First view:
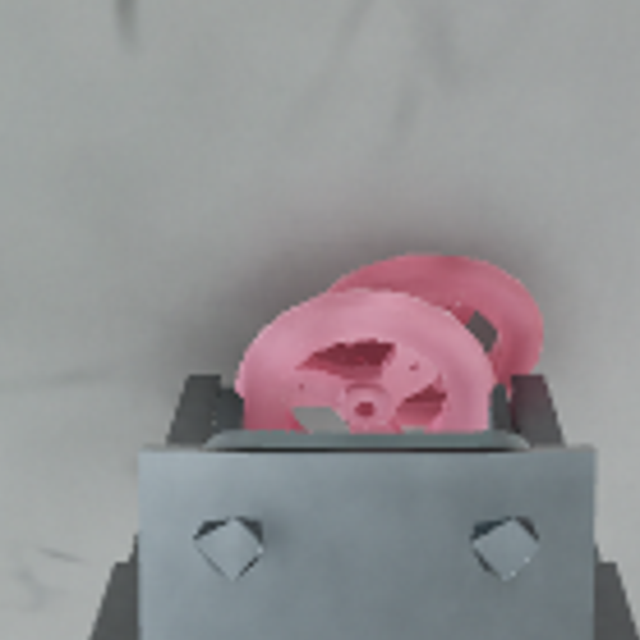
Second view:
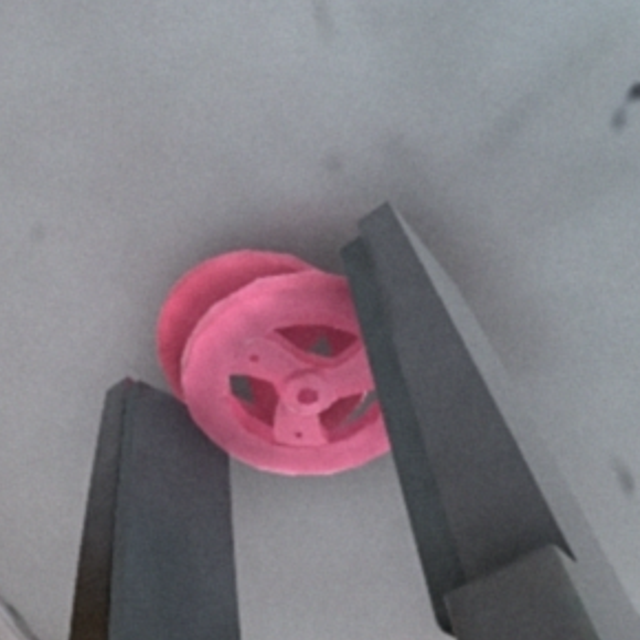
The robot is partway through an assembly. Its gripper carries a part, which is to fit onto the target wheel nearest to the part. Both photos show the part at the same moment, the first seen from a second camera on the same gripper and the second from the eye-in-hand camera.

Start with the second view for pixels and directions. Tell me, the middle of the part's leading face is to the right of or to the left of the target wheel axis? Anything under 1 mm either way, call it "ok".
right

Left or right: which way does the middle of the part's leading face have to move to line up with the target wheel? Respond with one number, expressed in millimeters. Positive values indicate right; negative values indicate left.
-6.0

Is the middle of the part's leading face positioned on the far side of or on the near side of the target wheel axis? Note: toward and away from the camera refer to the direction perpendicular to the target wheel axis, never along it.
near side

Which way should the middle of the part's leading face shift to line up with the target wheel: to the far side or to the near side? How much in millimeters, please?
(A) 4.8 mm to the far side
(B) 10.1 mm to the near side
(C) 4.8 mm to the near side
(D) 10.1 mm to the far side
A

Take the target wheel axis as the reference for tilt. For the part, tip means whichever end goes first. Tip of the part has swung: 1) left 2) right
1
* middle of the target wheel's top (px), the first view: [423, 359]
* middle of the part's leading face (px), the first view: [365, 383]
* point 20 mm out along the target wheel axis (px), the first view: [439, 488]
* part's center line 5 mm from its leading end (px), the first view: [365, 409]
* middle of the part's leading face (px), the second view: [306, 370]
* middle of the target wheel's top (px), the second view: [259, 364]
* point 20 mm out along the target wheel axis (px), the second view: [223, 459]
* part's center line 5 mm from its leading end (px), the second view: [307, 396]
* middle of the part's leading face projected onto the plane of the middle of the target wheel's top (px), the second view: [312, 350]
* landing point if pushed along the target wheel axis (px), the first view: [363, 352]

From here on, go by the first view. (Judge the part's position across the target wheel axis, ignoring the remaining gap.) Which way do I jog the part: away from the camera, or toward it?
away

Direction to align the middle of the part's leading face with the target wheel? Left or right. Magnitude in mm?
7.3 mm right
